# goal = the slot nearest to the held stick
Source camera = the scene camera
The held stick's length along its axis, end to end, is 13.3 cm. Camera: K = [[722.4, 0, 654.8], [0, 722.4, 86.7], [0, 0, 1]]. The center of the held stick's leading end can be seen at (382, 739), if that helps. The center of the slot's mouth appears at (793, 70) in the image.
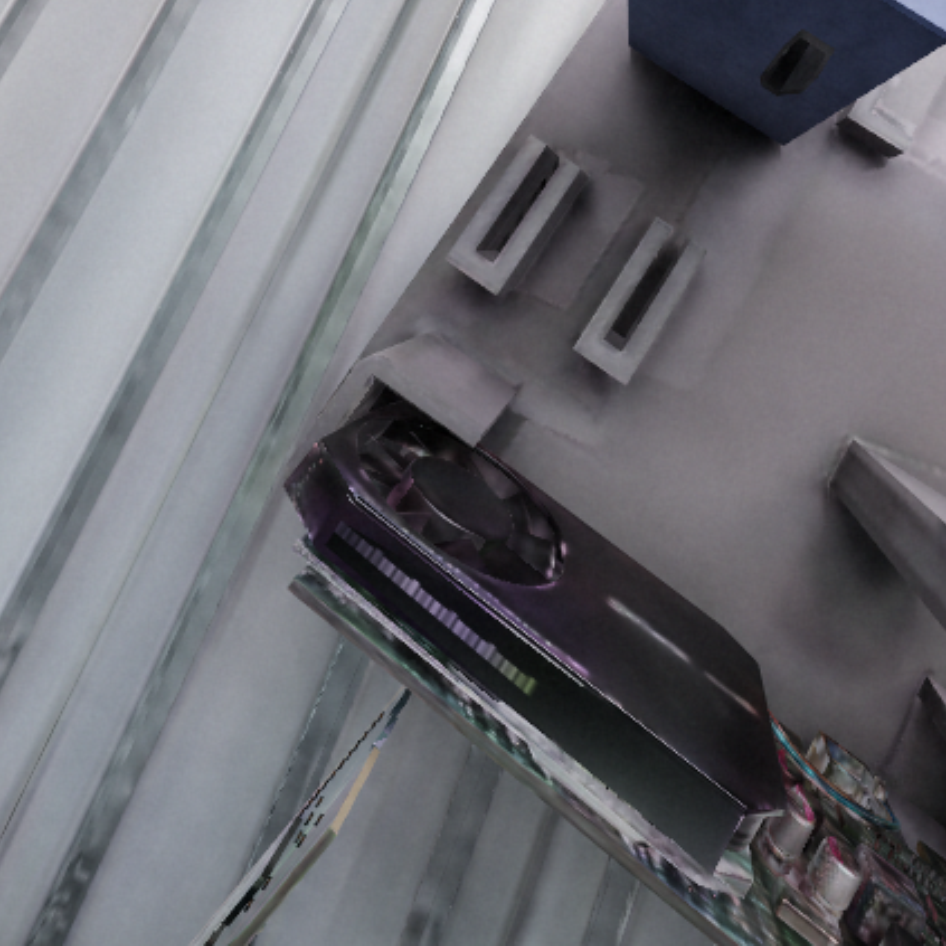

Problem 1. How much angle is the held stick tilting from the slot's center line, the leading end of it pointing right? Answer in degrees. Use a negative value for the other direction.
7
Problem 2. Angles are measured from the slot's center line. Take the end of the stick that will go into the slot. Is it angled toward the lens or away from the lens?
Toward the lens
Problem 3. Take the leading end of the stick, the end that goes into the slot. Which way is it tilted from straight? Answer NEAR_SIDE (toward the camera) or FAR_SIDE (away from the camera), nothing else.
NEAR_SIDE
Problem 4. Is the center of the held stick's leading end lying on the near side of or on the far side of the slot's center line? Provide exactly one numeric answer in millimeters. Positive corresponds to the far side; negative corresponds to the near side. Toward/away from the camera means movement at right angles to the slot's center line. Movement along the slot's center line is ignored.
-1.6
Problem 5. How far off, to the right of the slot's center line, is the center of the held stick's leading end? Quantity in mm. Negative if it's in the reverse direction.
1.7
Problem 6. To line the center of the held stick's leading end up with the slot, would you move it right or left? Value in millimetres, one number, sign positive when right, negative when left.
-1.7
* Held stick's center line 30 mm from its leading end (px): (259, 890)
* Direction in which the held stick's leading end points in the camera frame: [0.64, -0.77, 0.02]
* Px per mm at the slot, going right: 5.2
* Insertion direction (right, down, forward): [0.55, -0.81, 0.19]
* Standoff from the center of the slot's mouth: 130.1 mm
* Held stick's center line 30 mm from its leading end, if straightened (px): (258, 936)
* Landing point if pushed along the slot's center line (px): (802, 73)
